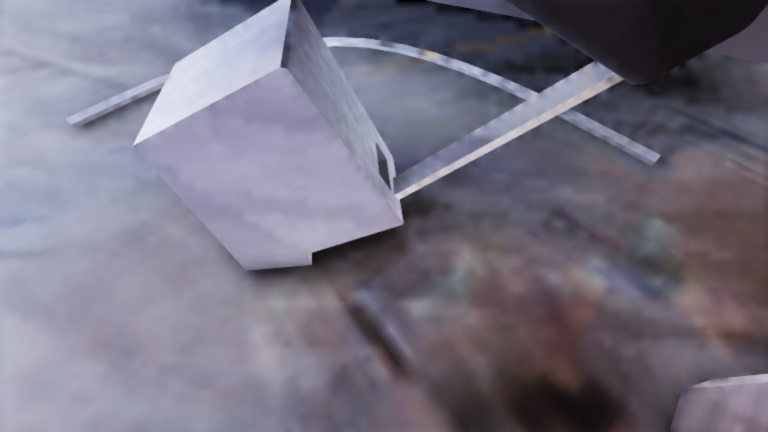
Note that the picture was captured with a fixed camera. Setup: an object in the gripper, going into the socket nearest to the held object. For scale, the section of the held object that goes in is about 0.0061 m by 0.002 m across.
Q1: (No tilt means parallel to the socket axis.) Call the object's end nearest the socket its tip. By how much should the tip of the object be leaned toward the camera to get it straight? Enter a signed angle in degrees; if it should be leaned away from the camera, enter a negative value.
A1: 10.0°

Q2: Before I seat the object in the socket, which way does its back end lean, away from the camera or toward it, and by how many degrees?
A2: Toward the camera, by 10.0 degrees.

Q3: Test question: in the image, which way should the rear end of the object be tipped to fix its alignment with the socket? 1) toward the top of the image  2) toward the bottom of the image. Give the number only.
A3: 2

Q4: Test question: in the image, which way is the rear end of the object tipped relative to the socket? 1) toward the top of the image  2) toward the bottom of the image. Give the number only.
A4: 1

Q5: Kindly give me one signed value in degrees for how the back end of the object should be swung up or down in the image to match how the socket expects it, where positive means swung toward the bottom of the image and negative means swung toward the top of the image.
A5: +9.1°

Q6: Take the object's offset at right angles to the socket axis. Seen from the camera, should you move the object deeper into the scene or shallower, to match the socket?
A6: Deeper

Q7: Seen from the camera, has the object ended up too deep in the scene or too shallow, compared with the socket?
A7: Too shallow

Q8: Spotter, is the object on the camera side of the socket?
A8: Yes

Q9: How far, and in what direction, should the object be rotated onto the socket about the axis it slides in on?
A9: 7.9 degrees counterclockwise

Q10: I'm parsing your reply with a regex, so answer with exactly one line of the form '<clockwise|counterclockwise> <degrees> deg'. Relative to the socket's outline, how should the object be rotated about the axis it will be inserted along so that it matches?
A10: counterclockwise 7.9 deg

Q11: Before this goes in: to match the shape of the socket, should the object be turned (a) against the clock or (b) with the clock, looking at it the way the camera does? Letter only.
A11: a

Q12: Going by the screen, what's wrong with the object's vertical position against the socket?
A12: It's low

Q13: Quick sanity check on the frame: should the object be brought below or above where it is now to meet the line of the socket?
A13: Above

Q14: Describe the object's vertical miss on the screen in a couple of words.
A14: Too far down
